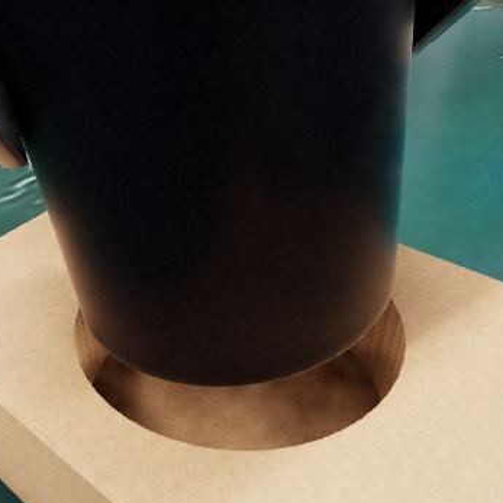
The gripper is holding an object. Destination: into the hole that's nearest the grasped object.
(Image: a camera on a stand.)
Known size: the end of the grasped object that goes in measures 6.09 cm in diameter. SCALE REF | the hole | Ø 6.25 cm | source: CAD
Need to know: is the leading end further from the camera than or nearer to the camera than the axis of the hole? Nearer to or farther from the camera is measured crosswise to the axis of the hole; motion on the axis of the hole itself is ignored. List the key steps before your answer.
Leading end at [229, 273], hole at [232, 318]
Gap along the axis ≈ 5.1 mm
Pushed straight in, it lands at [228, 292]
Its miss has a component of 25.3 px further from the camera
Scale that way ≈ 3.25 px/mm
Offset = 25.3 / 3.25 = 7.8 mm
So: further

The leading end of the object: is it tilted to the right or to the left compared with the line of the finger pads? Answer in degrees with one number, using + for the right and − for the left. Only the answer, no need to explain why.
0

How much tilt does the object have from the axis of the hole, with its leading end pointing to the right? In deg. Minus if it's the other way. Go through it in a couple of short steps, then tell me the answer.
Leading end at [229, 273]
30 mm back along its center line: [210, 137]
If it were straight, that would be at [232, 134]
The difference has a component of 21.7 px to the left
At about 5.94 px/mm, that's 21.7 / 5.94 = 3.7 mm
Its back end leans asin(3.7 / 30) = 7° that way, so its leading end points to the right
So: 7
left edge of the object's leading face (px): [84, 283]
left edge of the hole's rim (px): [76, 313]
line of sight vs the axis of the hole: 48 deg
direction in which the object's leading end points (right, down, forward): [0.22, 0.76, 0.61]
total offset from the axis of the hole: 7.8 mm
